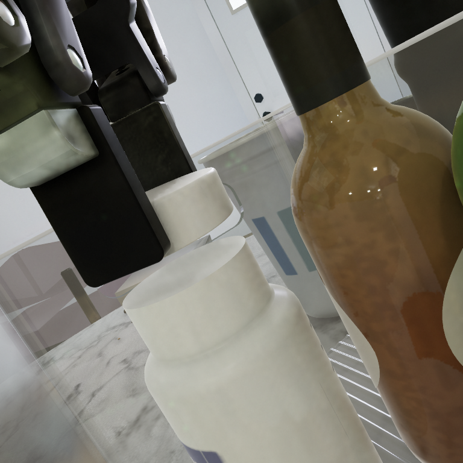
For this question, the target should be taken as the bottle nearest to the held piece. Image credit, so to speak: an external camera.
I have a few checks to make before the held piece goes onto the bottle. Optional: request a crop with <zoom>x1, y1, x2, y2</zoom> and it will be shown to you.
<zoom>40, 130, 280, 370</zoom>
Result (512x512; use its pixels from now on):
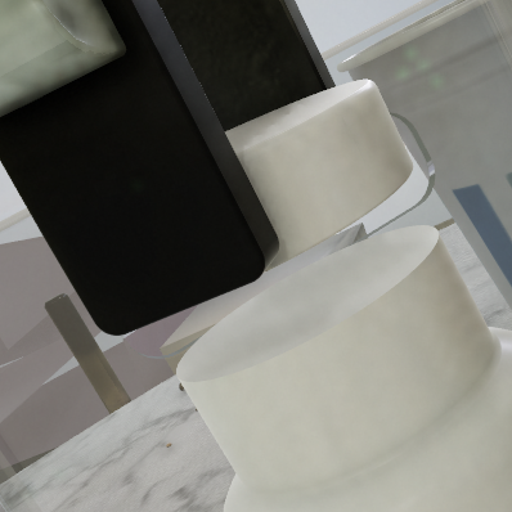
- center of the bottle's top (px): (307, 296)
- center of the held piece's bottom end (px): (260, 236)
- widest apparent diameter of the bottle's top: 296 px
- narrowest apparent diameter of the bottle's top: 65 px
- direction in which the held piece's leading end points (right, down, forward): [0.40, 0.89, 0.22]
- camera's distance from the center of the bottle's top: 12.8 cm
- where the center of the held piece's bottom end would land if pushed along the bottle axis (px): (295, 299)
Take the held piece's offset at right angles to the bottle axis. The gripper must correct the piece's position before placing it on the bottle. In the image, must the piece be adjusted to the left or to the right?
To the right
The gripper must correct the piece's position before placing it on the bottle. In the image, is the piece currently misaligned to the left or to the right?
To the left
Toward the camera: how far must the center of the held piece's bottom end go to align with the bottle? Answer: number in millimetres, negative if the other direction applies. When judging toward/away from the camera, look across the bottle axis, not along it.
+2
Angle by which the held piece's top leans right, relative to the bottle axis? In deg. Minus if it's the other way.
+3
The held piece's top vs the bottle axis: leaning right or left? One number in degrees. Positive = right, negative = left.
+3
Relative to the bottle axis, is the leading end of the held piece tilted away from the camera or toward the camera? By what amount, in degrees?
away, 2°
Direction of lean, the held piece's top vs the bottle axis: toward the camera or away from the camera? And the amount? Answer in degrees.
toward, 2°
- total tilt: 4°
